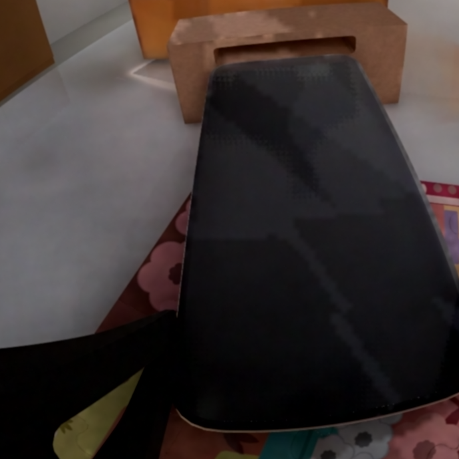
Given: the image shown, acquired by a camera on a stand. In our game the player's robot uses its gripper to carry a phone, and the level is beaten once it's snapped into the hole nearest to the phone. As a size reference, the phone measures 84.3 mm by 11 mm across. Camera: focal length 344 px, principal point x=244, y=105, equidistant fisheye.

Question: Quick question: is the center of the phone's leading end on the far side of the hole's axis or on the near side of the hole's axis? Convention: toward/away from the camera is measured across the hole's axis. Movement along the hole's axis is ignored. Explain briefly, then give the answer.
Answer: Leading end at x=283, y=64, hole at x=286, y=50
Gap along the axis ≈ 6.1 mm
Pushed straight in, it lands at x=282, y=60
Its miss has a component of 8.9 px to the far side
Scale that way ≈ 1.54 px/mm
Offset = 8.9 / 1.54 = 5.8 mm
Answer: far side
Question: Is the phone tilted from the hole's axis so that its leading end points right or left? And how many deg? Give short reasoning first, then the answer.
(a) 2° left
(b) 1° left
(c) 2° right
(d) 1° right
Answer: Leading end at x=283, y=64
50 mm back along its center line: x=294, y=118
If it were straight, that would be at x=295, y=112
The difference has a component of 3.0 px left
At about 2.19 px/mm, that's 3.0 / 2.19 = 1.4 mm
Its tail end leans asin(1.4 / 50) = 2° that way, so its leading end points right
Answer: c
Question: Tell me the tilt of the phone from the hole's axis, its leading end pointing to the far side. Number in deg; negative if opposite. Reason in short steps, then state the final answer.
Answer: Leading end at x=283, y=64
50 mm back along its center line: x=294, y=118
If it were straight, that would be at x=295, y=112
The difference has a component of 5.3 px to the far side
At about 1.79 px/mm, that's 5.3 / 1.79 = 3.0 mm
Its tail end leans asin(3.0 / 50) = 3° that way, so its leading end points to the near side
Answer: -3
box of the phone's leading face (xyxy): [221, 52, 343, 77]
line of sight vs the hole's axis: 24°
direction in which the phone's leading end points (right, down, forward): [0.00, -0.59, 0.81]
